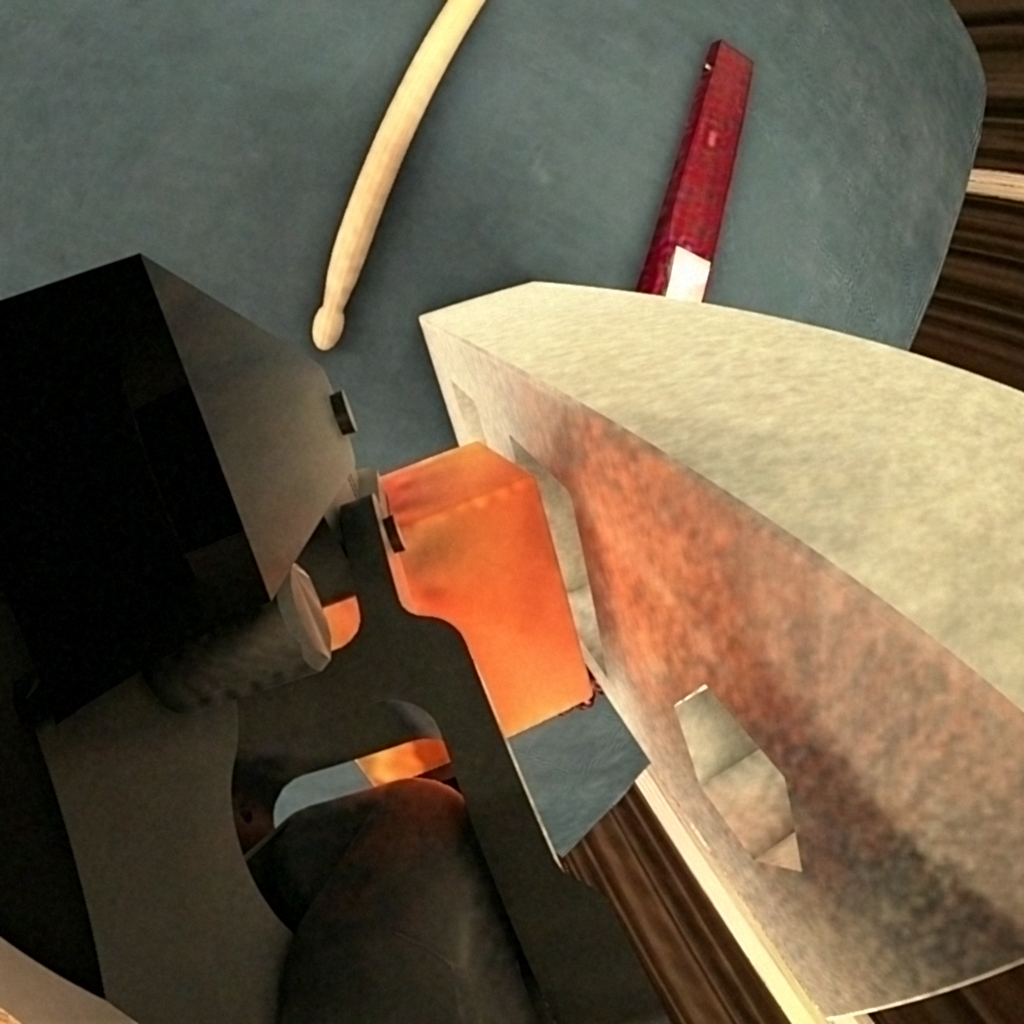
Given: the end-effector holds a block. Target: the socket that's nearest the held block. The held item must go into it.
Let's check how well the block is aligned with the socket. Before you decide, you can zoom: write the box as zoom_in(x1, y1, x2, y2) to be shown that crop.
zoom_in(300, 260, 820, 780)
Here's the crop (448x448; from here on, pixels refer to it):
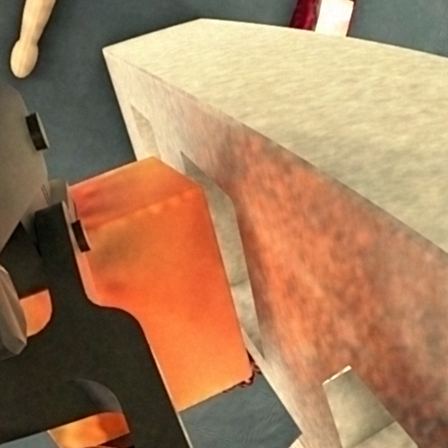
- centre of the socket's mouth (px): [223, 257]
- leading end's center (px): [205, 264]
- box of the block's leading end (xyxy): [154, 153, 256, 375]
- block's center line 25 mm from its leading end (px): [120, 301]
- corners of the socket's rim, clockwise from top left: [179, 149], [232, 200], [265, 362], [218, 292]
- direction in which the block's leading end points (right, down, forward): [0.90, -0.38, 0.24]
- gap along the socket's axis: 9 mm
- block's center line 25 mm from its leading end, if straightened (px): [119, 299]
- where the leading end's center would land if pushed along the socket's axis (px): [233, 251]
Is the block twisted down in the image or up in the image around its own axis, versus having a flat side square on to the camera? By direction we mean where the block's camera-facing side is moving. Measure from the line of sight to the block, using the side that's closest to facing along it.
down
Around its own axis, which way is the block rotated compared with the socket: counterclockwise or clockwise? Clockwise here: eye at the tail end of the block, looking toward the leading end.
counterclockwise
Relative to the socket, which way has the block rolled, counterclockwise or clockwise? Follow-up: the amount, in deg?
counterclockwise, 7 degrees
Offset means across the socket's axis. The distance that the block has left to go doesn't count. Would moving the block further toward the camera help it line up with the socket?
No
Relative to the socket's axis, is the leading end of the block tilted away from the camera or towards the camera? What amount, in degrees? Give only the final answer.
away, 5 degrees
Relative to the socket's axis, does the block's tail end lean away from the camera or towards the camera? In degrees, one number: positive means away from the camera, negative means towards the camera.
-5
